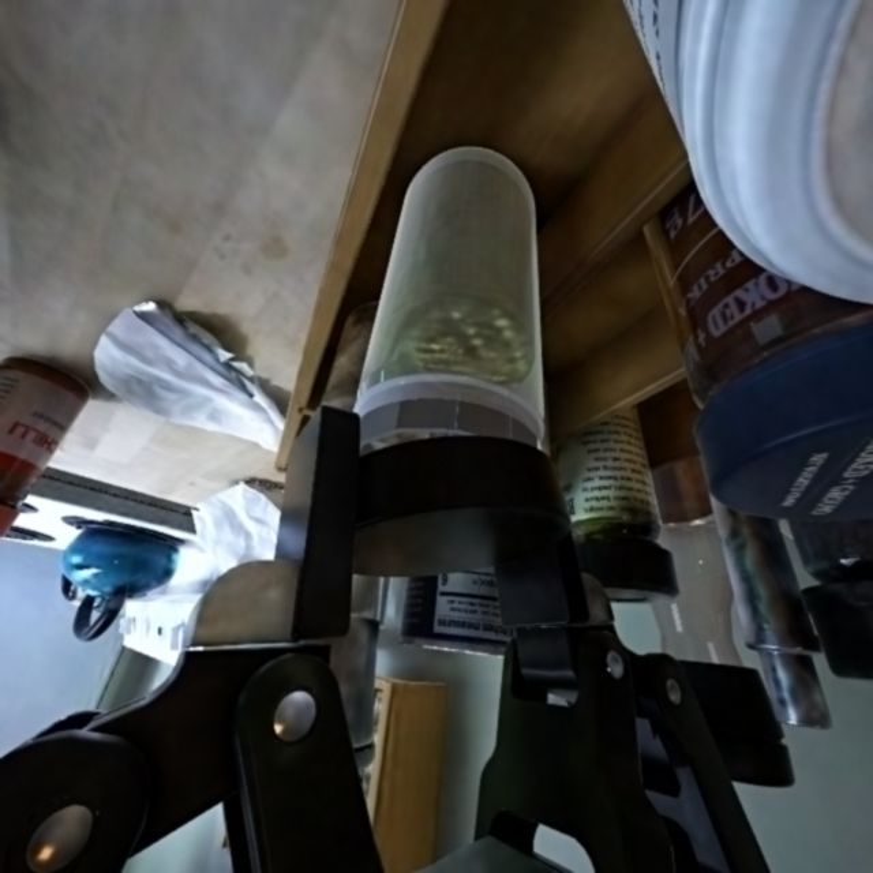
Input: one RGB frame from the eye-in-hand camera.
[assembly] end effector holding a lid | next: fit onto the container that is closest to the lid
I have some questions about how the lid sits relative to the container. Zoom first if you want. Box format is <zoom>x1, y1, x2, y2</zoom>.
<zoom>270, 240, 690, 660</zoom>
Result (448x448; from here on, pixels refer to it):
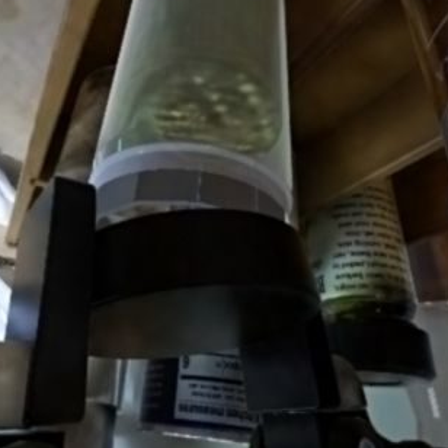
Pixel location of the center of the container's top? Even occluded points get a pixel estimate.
(184, 250)
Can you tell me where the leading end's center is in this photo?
(180, 270)
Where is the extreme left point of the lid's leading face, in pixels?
(56, 281)
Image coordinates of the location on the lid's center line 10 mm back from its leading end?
(186, 318)
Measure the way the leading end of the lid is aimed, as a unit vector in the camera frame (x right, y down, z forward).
[-0.11, -0.85, 0.51]
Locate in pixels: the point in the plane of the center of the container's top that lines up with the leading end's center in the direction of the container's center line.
(183, 244)
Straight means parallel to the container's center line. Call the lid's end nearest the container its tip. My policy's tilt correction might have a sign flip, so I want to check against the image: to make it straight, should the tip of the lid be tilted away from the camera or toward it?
The tip should be tilted toward the camera.
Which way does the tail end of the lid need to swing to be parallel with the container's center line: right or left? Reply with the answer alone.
Left
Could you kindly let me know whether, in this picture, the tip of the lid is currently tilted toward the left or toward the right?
The tip is tilted toward the left.
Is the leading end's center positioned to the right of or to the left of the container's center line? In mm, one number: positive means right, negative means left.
-0.3
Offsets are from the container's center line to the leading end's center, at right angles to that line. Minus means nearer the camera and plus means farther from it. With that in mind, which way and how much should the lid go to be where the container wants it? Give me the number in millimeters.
+3.6 mm
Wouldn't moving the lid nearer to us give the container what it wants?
No
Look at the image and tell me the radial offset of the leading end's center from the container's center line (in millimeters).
3.6
